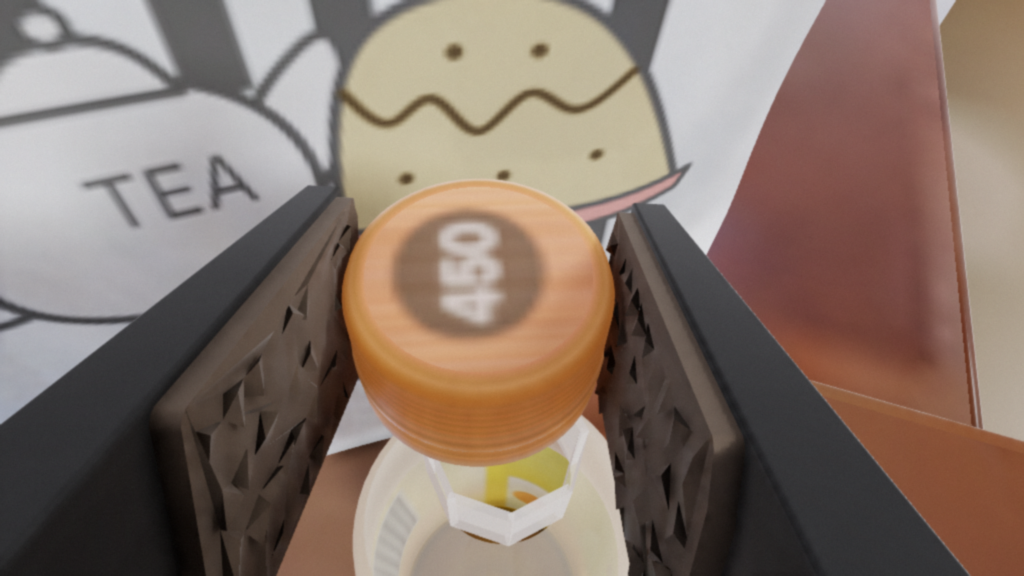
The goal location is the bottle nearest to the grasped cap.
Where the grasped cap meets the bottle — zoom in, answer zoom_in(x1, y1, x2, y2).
zoom_in(250, 126, 700, 576)
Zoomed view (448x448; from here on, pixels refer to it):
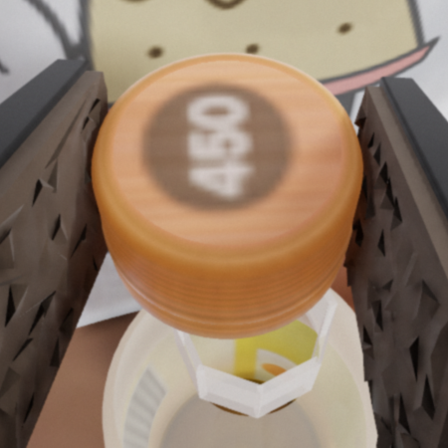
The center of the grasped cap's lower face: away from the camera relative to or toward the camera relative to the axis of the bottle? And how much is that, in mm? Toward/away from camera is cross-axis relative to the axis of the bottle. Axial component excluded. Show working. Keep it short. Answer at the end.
Bottom at [229, 225], bottle at [254, 308]
Gap along the axis ≈ 19.9 mm
Pushed straight on, it lands at [229, 284]
Its miss has a component of 22.5 px away from the camera
Scale that way ≈ 5.91 px/mm
Offset = 22.5 / 5.91 = 3.8 mm
Answer: 3.8 mm away
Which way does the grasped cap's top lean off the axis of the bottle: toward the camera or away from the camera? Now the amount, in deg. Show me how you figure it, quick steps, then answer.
Bottom at [229, 225]
10 mm back along its center line: [228, 186]
If it were straight, that would be at [229, 187]
The difference has a component of 0.9 px away from the camera
At about 6.9 px/mm, that's 0.9 / 6.9 = 0.1 mm
Its top leans asin(0.1 / 10) = 1° that way, so its bottom points toward the camera
Answer: 1 degree away
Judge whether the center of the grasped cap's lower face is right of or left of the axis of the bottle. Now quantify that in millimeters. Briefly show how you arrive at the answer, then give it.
Bottom at [229, 225], bottle at [254, 308]
Gap along the axis ≈ 19.9 mm
Pushed straight on, it lands at [229, 284]
Its miss has a component of 26.2 px left
Scale that way ≈ 6.24 px/mm
Offset = 26.2 / 6.24 = 4.2 mm
Answer: 4.2 mm left
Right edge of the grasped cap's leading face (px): [345, 230]
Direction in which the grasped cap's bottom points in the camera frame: [-0.04, 0.57, 0.82]
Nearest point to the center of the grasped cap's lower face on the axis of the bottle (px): [259, 252]
